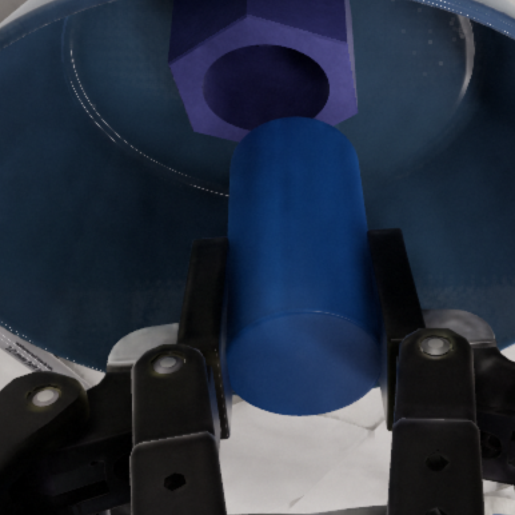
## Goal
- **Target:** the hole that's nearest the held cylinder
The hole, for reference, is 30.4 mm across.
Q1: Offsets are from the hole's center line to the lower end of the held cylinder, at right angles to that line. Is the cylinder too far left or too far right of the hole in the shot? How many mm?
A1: Right, 6.7 mm
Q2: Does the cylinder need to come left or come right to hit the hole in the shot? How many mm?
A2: Left, 6.7 mm
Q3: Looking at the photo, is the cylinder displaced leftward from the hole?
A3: No
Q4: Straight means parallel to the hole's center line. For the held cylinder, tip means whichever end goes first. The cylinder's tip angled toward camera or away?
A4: away
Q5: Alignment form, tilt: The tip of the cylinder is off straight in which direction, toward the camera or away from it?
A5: The tip is off straight by 14° away from the camera.
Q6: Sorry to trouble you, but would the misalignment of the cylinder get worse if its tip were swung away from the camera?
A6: Yes
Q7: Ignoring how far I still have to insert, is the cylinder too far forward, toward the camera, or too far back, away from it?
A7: It's too far back.
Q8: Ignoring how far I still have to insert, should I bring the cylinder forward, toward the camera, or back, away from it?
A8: I should bring it forward.
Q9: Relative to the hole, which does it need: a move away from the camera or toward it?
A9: toward
